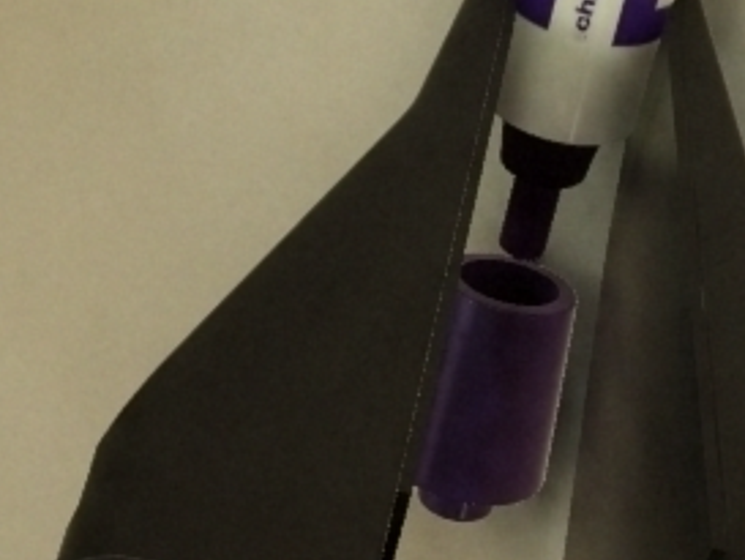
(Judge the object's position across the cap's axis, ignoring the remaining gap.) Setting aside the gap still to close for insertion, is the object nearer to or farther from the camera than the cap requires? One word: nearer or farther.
nearer
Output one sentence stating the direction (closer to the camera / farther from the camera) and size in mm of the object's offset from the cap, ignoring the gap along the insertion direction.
The object is 3.3 mm closer to the camera.
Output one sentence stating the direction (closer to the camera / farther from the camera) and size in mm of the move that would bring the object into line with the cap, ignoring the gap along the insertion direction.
Move it 3.3 mm farther from the camera.
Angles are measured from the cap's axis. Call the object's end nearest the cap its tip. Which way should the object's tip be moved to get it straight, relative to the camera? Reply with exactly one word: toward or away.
toward
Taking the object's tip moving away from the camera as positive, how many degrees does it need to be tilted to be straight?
-10°
